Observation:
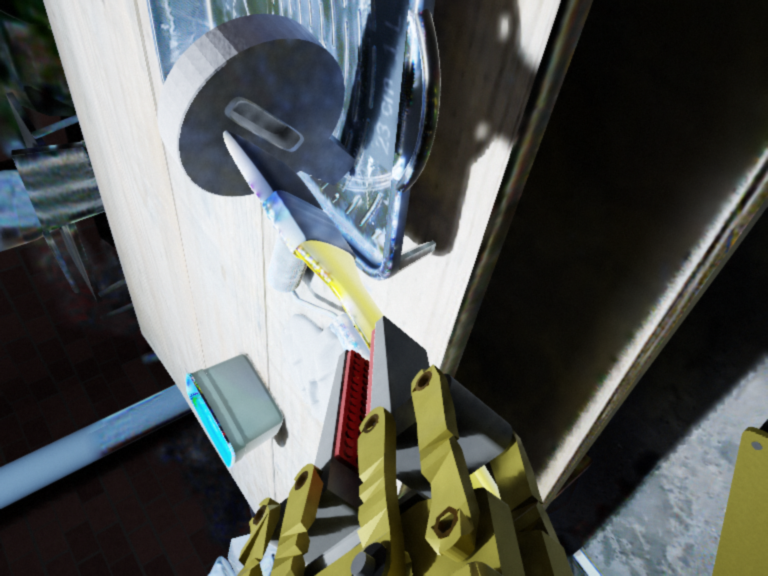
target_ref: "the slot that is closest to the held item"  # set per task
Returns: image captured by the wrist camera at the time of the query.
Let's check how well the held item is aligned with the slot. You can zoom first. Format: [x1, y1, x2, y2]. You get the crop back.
[120, 10, 440, 330]
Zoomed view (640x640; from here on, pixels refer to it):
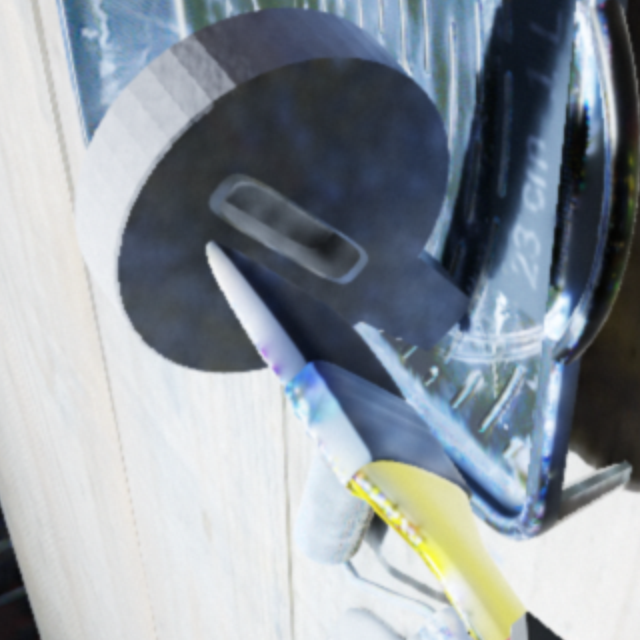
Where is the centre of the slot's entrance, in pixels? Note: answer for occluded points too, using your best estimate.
x=295, y=233
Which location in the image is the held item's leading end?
x=274, y=282
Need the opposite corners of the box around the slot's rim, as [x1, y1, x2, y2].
[220, 181, 359, 277]
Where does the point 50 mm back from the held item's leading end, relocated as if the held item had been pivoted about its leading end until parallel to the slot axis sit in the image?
x=387, y=425
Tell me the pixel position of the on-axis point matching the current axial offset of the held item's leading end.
x=325, y=271
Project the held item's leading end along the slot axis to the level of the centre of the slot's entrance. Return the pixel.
x=244, y=243
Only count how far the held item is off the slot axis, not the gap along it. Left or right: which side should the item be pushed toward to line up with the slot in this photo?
right
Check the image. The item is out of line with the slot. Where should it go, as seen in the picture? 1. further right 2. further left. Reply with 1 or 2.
1
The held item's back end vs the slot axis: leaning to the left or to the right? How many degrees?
Left, 3.7 degrees
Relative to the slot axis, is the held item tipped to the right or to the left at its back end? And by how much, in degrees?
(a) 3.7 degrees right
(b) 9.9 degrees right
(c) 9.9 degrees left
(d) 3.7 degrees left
d
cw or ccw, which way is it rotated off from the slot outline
cw
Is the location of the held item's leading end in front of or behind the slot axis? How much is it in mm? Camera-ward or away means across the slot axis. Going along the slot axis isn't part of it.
In front, 8.6 mm
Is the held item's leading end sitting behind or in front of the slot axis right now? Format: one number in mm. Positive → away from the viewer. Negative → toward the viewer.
-8.6
